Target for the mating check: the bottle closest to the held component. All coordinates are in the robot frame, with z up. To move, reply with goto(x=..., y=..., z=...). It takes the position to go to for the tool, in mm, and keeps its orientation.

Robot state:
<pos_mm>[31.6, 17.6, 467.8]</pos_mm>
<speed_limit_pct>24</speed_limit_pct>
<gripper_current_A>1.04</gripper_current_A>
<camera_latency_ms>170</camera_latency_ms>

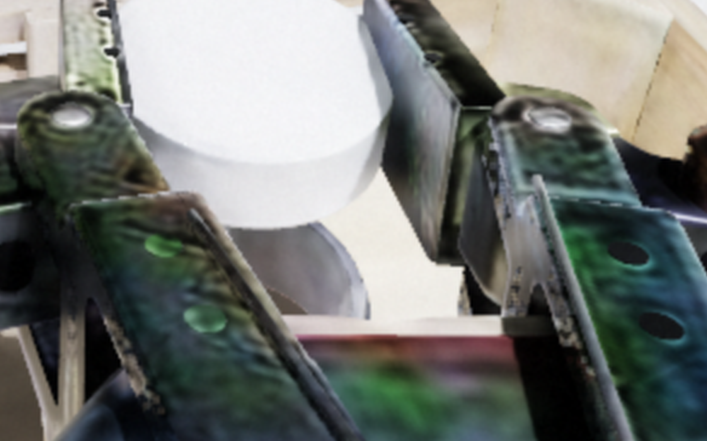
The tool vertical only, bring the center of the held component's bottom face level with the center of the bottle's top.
goto(x=31.6, y=17.6, z=448.6)
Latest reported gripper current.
1.04 A
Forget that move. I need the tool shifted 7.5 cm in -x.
goto(x=-43.4, y=17.6, z=467.8)
